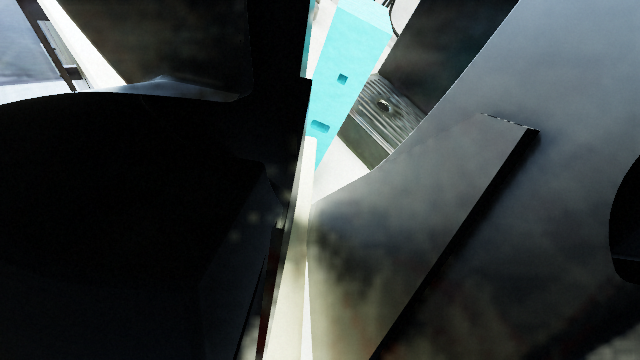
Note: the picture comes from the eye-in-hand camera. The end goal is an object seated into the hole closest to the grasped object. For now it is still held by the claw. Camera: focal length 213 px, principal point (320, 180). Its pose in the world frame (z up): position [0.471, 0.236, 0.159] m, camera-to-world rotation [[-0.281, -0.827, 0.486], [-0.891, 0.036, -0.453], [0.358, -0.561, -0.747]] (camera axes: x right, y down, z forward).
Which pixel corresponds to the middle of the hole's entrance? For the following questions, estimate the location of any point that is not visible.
(319, 126)
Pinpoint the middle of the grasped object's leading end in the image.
(309, 137)
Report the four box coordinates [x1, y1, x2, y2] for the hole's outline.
[310, 119, 329, 133]
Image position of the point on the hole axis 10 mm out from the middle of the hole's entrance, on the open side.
(317, 135)
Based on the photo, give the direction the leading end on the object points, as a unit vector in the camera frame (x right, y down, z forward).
[0.05, -0.80, 0.60]
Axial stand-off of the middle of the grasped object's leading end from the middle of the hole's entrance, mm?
12.9 mm
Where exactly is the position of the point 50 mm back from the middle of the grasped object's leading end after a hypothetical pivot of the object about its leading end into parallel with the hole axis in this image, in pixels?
(292, 200)
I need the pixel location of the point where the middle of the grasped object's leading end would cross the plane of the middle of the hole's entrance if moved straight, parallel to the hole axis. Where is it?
(313, 126)
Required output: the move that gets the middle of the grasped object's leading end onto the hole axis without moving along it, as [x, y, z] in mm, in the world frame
[-2.0, -4.0, 1.7]
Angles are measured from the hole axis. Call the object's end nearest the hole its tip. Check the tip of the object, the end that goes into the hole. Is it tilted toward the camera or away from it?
Toward the camera
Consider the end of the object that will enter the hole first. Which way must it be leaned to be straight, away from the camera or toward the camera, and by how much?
Away from the camera, 2°
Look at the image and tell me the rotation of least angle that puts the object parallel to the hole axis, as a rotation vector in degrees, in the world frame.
[1, 1, -6]
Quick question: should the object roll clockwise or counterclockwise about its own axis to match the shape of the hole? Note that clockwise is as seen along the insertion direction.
Clockwise
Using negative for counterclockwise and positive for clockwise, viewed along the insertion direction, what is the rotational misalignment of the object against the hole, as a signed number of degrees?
-10°
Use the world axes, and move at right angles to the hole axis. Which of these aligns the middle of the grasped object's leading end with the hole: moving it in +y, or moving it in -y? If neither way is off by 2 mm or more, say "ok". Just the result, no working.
-y
